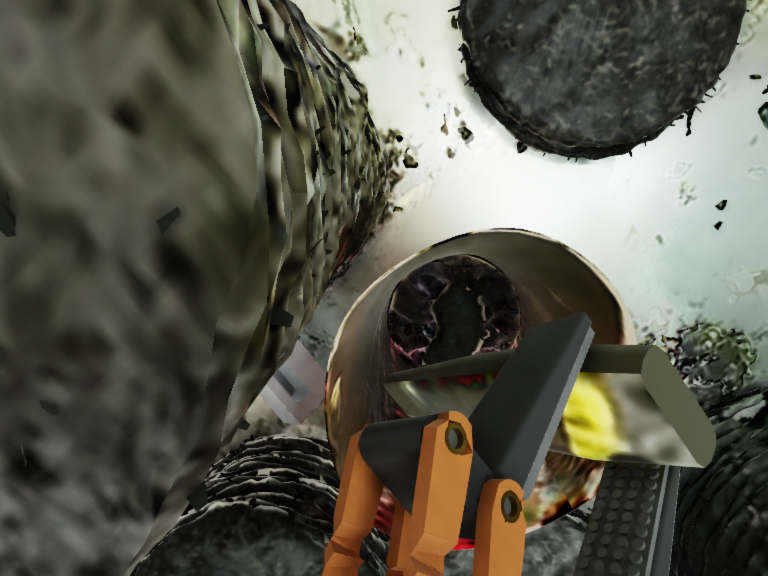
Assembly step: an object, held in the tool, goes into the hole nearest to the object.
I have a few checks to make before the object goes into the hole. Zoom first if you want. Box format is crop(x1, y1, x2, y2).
crop(190, 160, 590, 560)
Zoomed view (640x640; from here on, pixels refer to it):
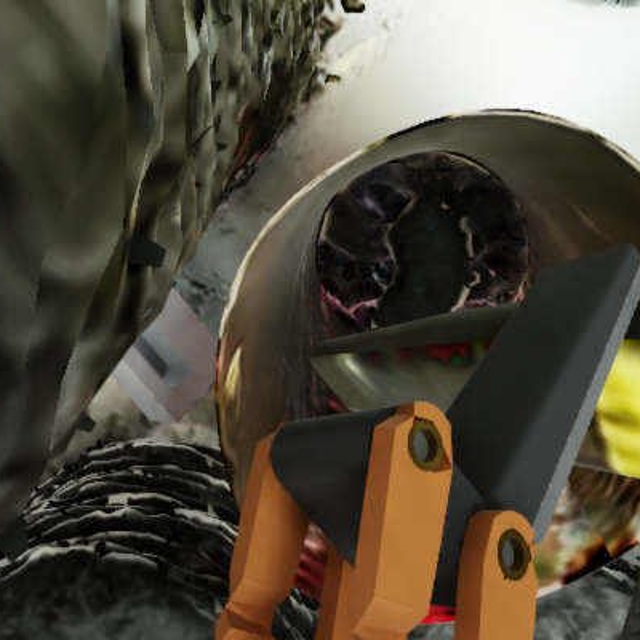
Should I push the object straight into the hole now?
No. Swing the object's tail end 6 deg away from the camera, pivoting on its leading end. Move the object 10.6 mm up in the image and 6.8 mm towards the camera. Then guide it straight in.
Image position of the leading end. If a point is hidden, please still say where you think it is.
(338, 375)
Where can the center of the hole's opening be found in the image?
(160, 353)
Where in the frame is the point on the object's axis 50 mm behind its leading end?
(428, 379)
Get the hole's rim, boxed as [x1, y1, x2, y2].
[131, 320, 189, 387]
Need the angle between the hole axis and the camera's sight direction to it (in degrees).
24 deg
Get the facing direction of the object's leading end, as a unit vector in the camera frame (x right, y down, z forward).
[-0.49, 0.17, 0.85]
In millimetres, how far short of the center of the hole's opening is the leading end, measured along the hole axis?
134.7 mm
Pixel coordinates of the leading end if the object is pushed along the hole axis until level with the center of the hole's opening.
(173, 375)
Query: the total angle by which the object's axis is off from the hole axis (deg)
6 deg
